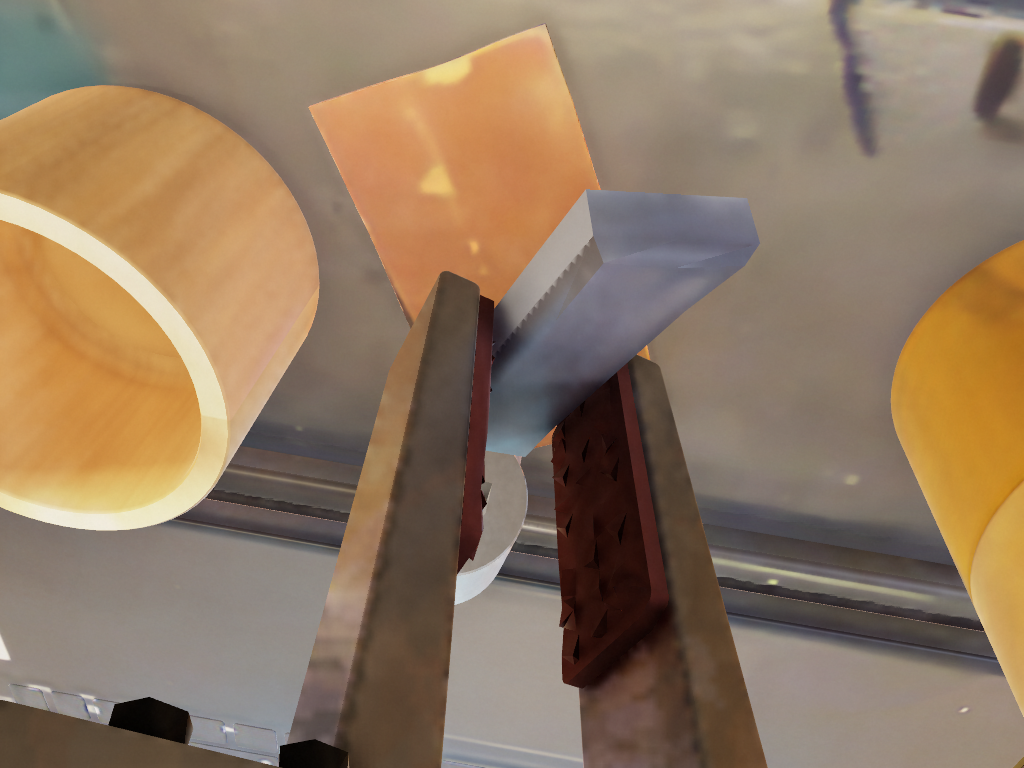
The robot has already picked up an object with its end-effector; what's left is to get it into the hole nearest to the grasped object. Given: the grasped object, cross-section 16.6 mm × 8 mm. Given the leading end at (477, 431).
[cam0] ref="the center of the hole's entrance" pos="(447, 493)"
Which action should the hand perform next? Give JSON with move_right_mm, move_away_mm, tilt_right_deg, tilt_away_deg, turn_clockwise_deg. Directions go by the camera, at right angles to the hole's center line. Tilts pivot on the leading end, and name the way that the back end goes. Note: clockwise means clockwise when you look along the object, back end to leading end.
{"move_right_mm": -2.9, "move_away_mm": 7.0, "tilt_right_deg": -17, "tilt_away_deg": -8, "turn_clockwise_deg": 15}

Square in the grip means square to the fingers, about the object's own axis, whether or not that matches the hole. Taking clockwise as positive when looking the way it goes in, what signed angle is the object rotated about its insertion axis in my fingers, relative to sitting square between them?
-14.9°

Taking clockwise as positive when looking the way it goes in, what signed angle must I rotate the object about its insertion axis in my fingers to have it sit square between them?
14.9°

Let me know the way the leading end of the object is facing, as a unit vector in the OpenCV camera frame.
[-0.43, 0.46, 0.77]

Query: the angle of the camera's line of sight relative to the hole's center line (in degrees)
17.5°

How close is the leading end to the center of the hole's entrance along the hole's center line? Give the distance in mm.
54.9 mm

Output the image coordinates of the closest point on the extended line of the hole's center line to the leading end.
(467, 385)

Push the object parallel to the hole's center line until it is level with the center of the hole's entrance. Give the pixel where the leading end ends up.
(454, 527)
